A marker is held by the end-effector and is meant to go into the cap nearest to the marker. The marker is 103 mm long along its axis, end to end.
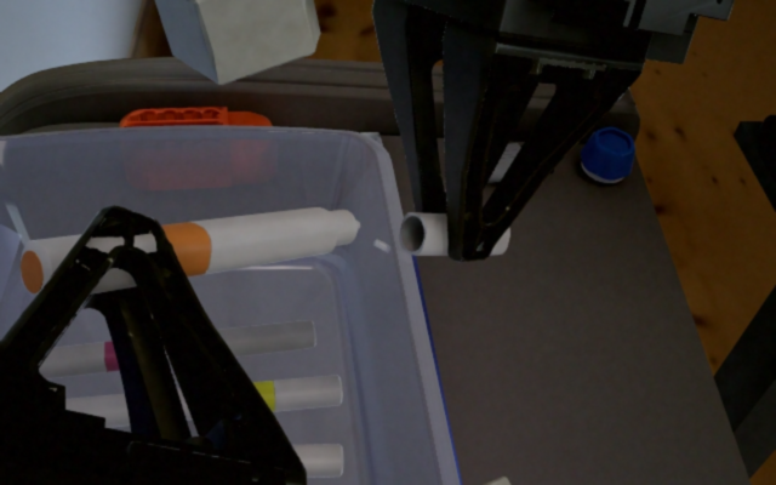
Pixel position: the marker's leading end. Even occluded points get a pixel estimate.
[358, 224]
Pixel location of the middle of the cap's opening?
[412, 233]
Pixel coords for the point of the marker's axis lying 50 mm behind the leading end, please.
[227, 243]
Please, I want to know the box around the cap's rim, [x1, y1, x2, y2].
[401, 216, 424, 251]
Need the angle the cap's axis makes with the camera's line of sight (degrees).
51°
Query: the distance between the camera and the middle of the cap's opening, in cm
26.9 cm
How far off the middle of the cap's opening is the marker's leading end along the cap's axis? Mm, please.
17 mm
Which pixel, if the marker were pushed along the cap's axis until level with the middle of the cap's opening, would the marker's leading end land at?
[403, 226]
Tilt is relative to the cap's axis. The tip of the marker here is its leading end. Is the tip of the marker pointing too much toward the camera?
No
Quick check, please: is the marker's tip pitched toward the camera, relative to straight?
No
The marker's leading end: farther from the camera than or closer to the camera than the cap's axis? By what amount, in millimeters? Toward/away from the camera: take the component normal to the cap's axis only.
farther, 4 mm
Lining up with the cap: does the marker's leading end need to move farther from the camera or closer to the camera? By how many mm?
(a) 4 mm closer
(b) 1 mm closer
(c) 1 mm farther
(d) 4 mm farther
a
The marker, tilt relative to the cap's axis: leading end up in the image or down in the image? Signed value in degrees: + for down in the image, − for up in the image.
-7
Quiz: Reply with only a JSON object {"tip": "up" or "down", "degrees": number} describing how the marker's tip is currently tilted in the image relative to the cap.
{"tip": "up", "degrees": 7}
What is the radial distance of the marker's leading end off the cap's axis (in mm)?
5 mm
